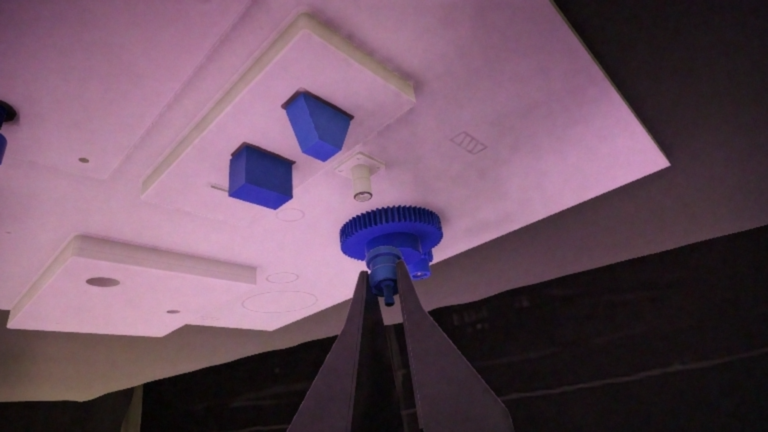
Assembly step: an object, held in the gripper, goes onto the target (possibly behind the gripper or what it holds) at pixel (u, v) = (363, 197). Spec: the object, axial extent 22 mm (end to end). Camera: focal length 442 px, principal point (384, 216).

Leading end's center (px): (383, 256)
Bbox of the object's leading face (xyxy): [365, 245, 401, 267]
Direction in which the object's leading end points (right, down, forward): [-0.11, -0.73, 0.67]
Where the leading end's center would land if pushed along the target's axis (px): (374, 190)
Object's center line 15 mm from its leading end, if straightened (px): (388, 292)

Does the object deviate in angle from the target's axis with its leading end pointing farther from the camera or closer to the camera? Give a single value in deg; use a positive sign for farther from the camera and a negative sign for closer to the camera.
16

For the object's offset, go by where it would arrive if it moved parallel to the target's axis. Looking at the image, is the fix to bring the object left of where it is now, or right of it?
The fix is to bring it left.

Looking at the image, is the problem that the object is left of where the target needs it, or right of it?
It's right of it.

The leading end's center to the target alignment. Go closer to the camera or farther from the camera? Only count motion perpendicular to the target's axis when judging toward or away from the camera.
Farther

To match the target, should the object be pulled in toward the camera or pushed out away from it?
Pushed out
